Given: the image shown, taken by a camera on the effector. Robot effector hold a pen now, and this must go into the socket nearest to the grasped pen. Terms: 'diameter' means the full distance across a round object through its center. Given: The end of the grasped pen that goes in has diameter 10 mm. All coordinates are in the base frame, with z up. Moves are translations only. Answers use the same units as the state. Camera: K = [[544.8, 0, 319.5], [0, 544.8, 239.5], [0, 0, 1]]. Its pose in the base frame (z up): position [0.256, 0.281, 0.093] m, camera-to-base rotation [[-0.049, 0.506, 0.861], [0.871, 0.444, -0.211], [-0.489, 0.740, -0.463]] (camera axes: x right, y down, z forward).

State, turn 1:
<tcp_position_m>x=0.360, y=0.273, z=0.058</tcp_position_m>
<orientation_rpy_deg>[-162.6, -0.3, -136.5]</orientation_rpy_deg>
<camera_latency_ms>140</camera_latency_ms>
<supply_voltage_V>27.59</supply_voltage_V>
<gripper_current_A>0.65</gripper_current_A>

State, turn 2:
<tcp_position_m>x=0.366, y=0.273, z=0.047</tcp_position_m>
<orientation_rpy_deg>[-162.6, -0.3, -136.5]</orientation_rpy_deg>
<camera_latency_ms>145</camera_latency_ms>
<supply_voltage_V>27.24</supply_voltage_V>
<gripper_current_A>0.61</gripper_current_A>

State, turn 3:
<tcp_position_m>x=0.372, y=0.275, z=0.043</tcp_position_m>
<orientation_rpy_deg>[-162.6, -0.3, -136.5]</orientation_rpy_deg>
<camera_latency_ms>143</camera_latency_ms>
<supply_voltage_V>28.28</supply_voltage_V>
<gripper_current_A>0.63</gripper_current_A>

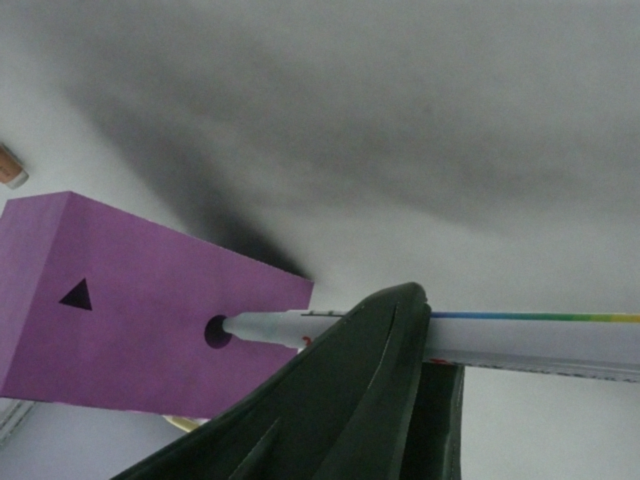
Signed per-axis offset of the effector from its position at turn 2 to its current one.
x=0.006, y=0.002, z=-0.004

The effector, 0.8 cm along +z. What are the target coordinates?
x=0.372, y=0.275, z=0.051

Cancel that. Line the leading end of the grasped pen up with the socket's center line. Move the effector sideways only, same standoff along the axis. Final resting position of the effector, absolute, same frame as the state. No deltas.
x=0.373, y=0.276, z=0.045
